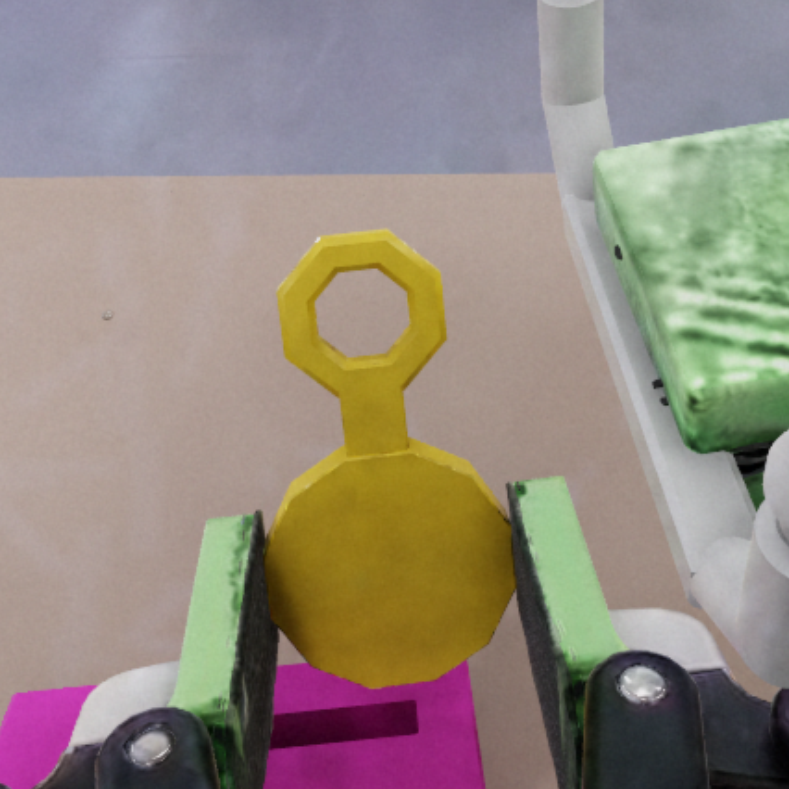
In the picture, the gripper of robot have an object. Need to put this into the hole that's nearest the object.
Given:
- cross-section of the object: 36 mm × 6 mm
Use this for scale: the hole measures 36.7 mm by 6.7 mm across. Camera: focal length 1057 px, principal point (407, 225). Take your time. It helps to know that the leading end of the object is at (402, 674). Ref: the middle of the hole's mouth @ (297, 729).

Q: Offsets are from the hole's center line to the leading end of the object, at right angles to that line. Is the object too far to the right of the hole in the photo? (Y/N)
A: Y
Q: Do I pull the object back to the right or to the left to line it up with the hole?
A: left
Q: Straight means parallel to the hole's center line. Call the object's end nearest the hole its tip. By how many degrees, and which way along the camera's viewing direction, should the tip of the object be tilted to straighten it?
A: 10° away from the camera
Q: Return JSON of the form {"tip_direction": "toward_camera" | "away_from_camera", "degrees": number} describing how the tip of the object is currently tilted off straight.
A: {"tip_direction": "toward_camera", "degrees": 10}
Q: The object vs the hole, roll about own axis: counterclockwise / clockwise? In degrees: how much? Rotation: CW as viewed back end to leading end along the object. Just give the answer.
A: counterclockwise, 2 degrees
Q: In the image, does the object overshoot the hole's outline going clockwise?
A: No.
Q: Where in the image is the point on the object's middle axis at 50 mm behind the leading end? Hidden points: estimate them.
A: (366, 354)
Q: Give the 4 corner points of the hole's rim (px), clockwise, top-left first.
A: (179, 724), (416, 699), (418, 733), (172, 759)
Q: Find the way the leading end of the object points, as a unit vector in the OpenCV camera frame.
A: [0.10, 0.98, 0.17]
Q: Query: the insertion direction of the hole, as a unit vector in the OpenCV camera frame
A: [0.08, 0.94, 0.34]
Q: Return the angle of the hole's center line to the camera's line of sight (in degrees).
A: 45 degrees
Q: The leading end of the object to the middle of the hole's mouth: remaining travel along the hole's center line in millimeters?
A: 7.9 mm
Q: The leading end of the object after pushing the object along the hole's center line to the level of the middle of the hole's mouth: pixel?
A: (406, 715)
